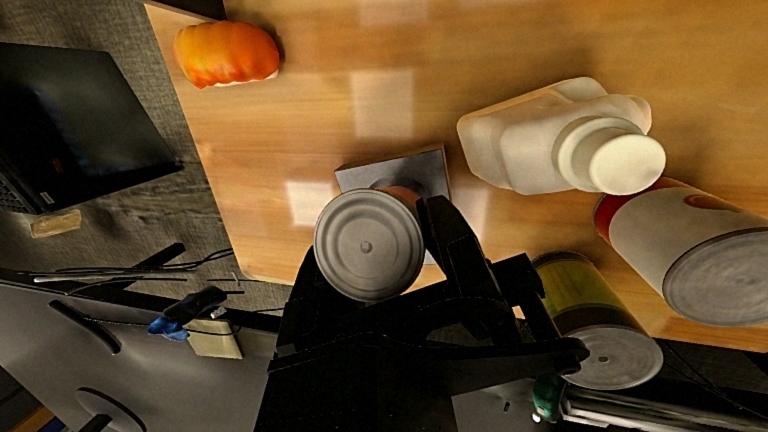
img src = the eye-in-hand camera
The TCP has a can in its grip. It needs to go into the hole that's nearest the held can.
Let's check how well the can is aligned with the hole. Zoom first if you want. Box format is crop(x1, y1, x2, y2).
crop(270, 130, 510, 370)
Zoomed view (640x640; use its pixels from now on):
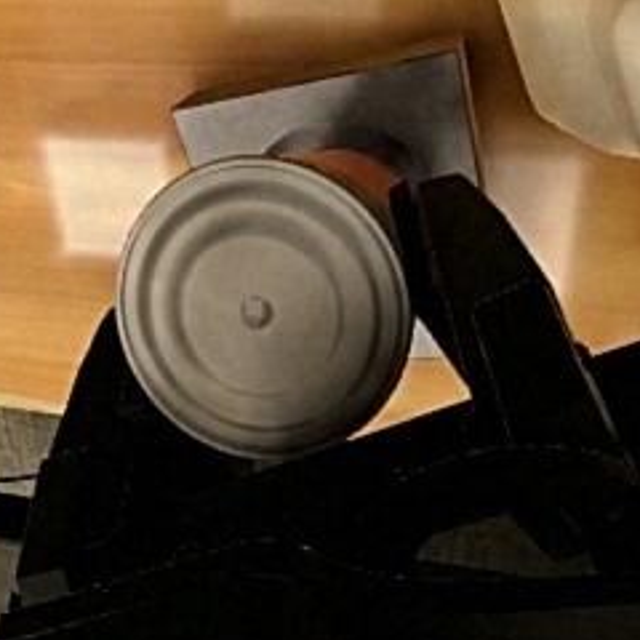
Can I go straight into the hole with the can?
No. Swing the can's rear end 7 degrees right and 17 degrees to the far side, pivoting on its leading end. Move the can 2.1 mm left. Then push it straight in.
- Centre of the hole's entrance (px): x=341, y=218
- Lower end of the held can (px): x=340, y=244
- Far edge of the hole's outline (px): x=309, y=295
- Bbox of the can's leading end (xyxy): [248, 147, 438, 338]
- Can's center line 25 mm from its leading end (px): x=314, y=265
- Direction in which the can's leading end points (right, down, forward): [0.25, -0.13, 0.96]
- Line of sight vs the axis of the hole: 27 degrees
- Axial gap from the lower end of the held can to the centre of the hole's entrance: 9.5 mm
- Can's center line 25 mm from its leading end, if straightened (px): x=315, y=303
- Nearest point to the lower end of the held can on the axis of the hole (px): x=333, y=236
